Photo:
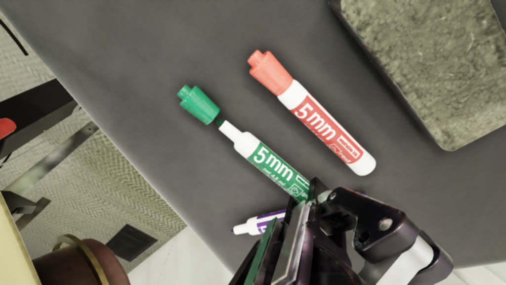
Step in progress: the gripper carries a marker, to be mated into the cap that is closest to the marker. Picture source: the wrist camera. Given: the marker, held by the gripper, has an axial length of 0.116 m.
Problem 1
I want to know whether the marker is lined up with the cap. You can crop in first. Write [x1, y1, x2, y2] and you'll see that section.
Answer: [180, 80, 280, 180]
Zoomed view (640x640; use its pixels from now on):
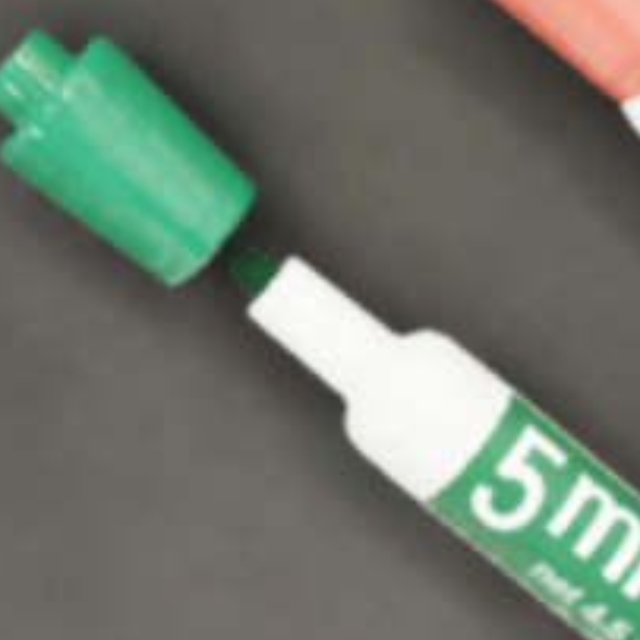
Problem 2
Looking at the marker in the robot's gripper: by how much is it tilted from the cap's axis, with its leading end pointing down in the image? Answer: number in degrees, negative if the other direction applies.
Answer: 1
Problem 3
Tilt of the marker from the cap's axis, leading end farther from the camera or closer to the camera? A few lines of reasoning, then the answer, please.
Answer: Leading end at (234, 255)
50 mm back along its center line: (556, 519)
If it were straight, that would be at (532, 512)
The difference has a component of 27.5 px closer to the camera
At about 3.46 px/mm, that's 27.5 / 3.46 = 7.9 mm
Its back end leans asin(7.9 / 50) = 9° that way, so its leading end points farther from the camera
Answer: Farther
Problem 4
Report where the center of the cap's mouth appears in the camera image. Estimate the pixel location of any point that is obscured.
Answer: (214, 237)
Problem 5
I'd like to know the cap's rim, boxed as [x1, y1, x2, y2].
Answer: [175, 193, 252, 281]
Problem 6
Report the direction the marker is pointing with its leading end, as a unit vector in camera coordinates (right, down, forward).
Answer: [-0.76, -0.63, -0.19]
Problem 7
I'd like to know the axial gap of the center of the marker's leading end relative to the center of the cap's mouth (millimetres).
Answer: 2.6 mm
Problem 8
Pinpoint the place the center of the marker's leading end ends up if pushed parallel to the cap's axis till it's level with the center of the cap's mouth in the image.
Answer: (217, 240)
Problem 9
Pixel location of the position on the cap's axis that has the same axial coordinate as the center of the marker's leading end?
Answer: (231, 251)
